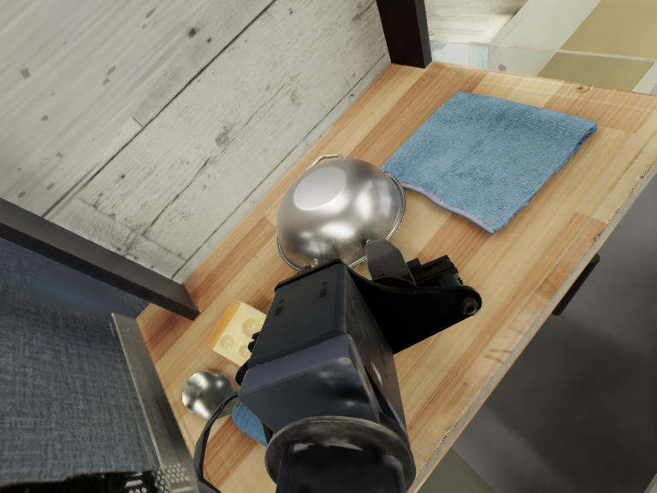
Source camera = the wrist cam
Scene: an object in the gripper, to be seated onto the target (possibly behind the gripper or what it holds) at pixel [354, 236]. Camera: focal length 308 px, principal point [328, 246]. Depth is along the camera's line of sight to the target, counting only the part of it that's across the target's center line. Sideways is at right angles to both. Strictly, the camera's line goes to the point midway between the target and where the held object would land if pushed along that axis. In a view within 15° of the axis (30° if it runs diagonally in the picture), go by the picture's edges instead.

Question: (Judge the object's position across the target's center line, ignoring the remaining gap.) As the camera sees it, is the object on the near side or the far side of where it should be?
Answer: the near side
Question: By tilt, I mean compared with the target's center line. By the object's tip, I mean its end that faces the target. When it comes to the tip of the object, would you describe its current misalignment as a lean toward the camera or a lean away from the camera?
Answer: Toward
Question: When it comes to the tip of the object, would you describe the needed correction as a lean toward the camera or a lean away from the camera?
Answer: Away
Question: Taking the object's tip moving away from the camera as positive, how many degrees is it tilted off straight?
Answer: -8°
